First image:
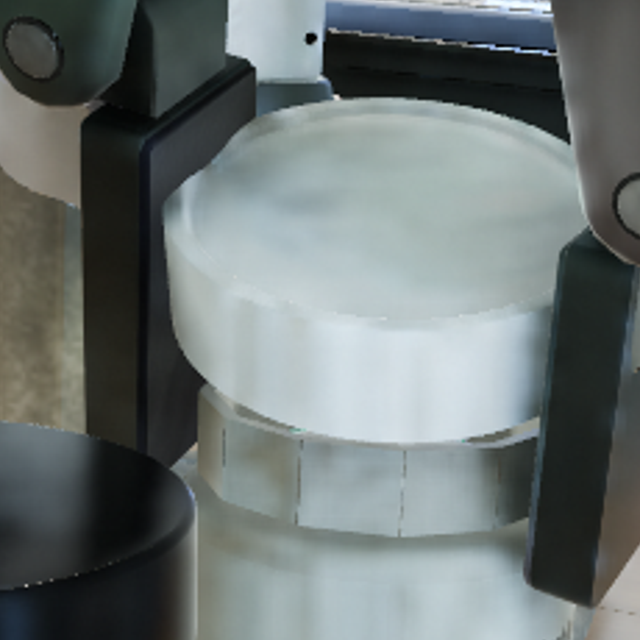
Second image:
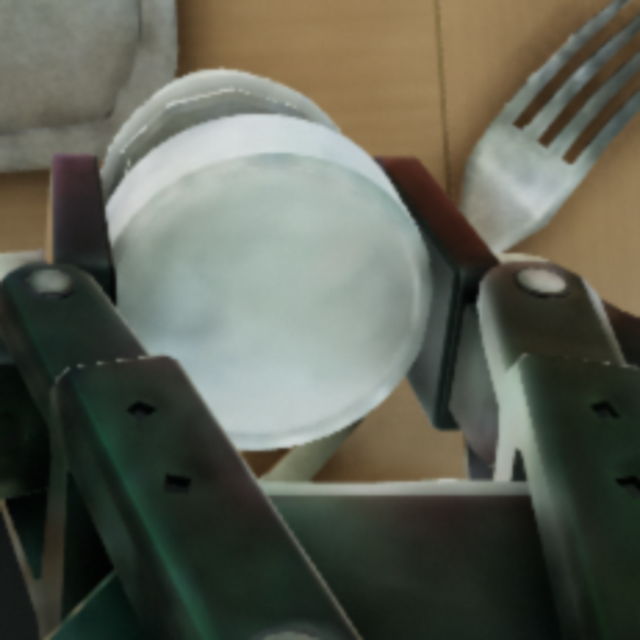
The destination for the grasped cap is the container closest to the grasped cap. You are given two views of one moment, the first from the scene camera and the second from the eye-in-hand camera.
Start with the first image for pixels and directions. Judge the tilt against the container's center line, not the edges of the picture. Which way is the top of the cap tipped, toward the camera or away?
toward
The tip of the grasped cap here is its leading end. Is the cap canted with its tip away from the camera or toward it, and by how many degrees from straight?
Tip away from the camera, 21°
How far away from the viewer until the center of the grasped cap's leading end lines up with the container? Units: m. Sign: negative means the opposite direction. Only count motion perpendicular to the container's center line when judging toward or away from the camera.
0.0044
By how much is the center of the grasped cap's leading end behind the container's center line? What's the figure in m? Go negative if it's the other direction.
-0.0044
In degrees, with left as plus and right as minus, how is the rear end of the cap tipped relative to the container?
+2°
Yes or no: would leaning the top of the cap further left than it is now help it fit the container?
no
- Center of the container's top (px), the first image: (387, 397)
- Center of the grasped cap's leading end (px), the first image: (396, 310)
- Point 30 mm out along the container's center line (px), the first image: (406, 88)
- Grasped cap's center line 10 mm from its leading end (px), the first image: (398, 218)
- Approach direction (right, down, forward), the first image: [-0.08, 0.96, 0.28]
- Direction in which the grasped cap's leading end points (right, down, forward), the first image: [-0.07, 0.79, 0.61]
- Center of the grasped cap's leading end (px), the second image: (250, 259)
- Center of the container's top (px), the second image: (232, 219)
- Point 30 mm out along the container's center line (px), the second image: (243, 254)
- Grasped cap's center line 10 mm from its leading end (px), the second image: (264, 300)
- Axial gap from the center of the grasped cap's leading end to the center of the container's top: 0.0097 m
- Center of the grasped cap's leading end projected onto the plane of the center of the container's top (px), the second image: (247, 247)
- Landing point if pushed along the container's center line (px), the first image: (389, 409)
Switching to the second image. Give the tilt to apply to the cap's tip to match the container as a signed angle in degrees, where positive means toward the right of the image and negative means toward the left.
+6°
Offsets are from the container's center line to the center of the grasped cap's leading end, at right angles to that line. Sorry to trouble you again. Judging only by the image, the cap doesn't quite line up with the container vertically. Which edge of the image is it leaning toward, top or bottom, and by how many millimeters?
Bottom, 4.0 mm
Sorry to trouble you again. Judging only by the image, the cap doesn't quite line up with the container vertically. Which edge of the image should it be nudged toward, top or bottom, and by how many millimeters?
Top, 4.0 mm
